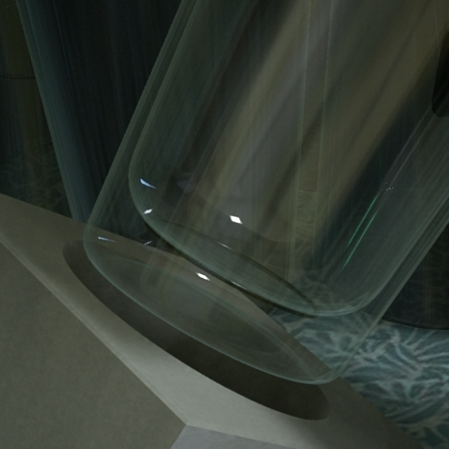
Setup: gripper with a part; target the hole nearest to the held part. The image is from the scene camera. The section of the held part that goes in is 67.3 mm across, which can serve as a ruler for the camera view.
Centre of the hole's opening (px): [197, 326]
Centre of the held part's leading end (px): [204, 315]
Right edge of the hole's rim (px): [330, 412]
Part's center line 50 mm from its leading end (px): [316, 112]
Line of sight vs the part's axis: 79°
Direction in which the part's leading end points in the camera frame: [-0.47, 0.87, 0.17]
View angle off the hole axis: 77°
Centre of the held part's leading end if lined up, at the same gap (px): [203, 317]
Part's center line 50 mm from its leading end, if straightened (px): [329, 120]
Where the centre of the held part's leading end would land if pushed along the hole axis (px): [198, 325]

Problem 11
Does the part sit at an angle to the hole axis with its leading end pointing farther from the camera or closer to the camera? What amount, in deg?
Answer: Closer, 1°

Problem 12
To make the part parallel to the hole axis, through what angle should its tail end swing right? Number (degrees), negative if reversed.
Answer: 4

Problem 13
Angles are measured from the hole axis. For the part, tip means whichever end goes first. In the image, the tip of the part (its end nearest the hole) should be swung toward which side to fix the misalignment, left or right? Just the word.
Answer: left
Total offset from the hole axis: 2 mm
